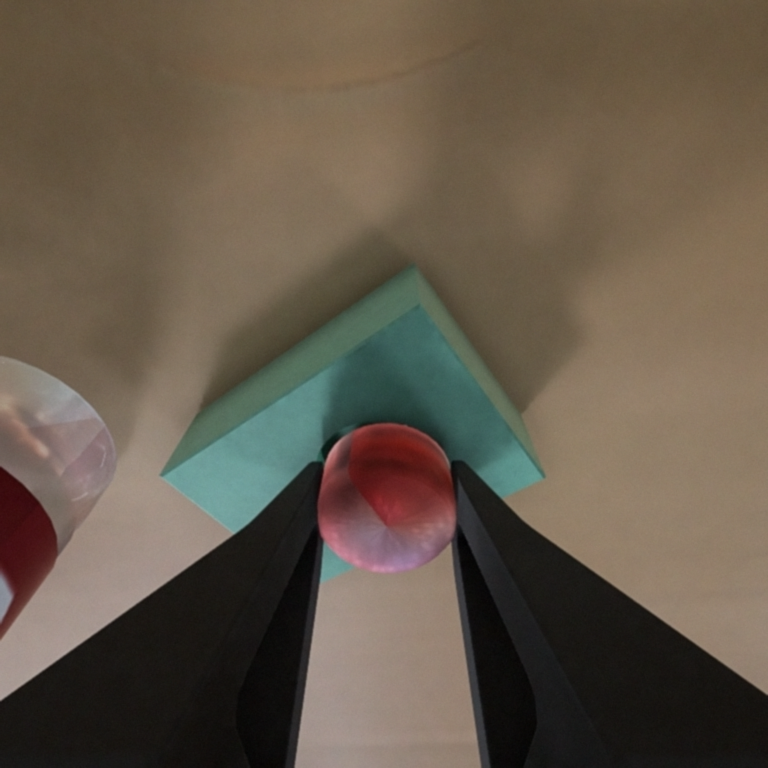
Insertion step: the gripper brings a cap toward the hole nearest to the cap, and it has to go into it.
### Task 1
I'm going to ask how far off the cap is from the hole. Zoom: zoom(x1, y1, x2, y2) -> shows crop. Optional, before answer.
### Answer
zoom(260, 360, 510, 610)
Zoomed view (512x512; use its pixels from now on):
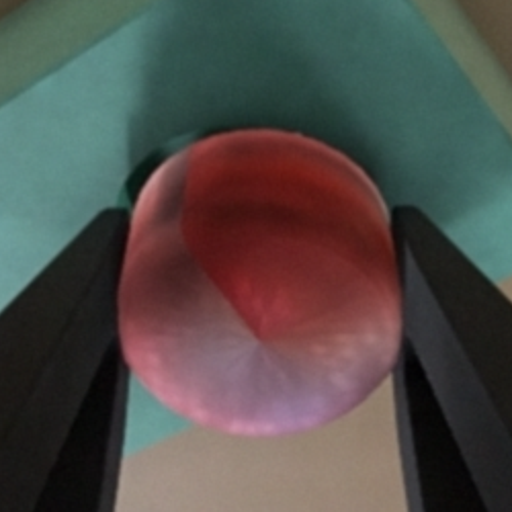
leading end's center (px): (261, 240)
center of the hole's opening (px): (248, 233)
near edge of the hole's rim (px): (249, 122)
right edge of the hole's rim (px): (385, 236)
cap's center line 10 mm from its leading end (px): (261, 296)
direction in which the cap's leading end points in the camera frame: [0.00, -0.47, 0.88]
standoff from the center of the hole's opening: 1.3 mm
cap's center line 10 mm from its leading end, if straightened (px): (260, 300)
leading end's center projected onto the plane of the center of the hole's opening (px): (261, 233)
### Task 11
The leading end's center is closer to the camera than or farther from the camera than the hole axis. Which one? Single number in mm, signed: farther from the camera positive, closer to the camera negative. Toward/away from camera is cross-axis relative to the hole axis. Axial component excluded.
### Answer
-0.2
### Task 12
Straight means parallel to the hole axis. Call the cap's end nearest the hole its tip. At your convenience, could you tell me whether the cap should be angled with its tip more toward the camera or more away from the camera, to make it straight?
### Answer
Toward
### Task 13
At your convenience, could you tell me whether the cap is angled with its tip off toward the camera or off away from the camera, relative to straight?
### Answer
Away
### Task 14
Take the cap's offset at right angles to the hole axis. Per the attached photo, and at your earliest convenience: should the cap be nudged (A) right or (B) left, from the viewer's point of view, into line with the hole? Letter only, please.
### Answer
B
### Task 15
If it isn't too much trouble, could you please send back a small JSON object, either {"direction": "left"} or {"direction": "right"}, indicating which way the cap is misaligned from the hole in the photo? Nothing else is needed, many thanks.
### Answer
{"direction": "right"}
